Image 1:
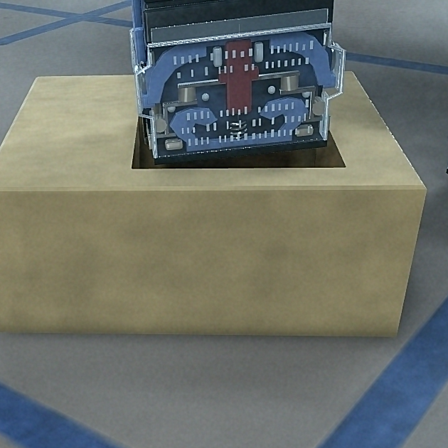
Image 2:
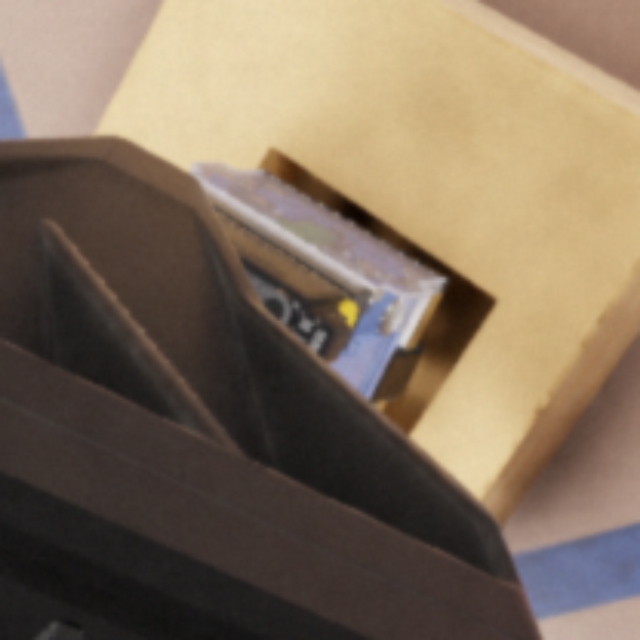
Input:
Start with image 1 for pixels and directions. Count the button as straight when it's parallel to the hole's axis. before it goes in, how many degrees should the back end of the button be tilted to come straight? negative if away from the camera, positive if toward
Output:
-2°
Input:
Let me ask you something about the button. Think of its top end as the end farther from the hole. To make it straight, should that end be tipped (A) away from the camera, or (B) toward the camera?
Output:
A
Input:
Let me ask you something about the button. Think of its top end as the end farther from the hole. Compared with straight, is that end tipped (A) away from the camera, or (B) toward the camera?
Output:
B
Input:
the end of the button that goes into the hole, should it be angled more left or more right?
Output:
left
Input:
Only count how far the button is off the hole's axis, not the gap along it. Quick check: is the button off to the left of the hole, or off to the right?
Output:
It's off to the left.
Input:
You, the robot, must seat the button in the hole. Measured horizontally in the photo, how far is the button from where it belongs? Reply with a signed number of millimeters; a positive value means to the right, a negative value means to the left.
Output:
-0.7 mm
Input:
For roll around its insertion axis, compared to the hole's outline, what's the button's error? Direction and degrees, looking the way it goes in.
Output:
Counterclockwise 5°
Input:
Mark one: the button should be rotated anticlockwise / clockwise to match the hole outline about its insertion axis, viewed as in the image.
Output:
clockwise
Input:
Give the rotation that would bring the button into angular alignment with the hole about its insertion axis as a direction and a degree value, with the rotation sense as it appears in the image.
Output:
clockwise 5 deg
